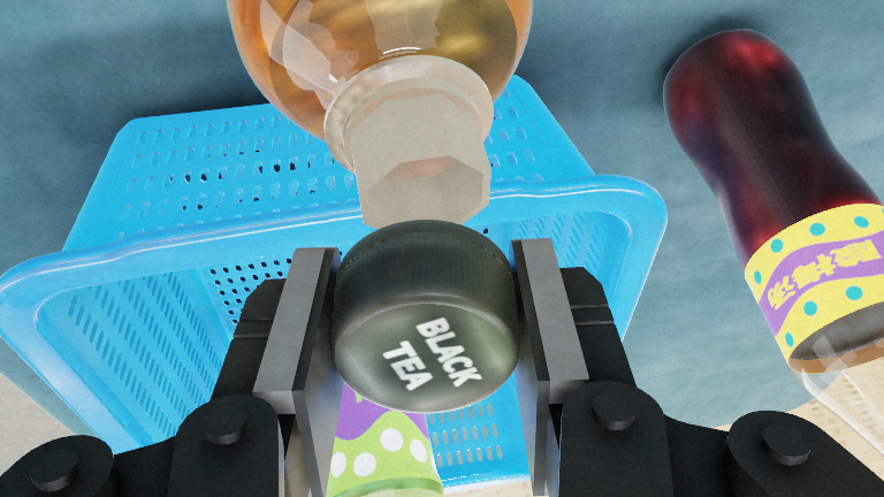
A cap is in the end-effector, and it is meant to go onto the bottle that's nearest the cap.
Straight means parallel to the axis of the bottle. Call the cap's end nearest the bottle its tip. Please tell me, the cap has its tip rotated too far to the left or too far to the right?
Too far to the right.
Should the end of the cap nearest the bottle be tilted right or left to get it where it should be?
left
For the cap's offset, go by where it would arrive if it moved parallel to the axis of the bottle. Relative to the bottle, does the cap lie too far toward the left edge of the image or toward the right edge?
It lies too far toward the left edge.
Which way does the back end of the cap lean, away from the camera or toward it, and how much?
Toward the camera, 14 degrees.
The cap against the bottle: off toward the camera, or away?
away
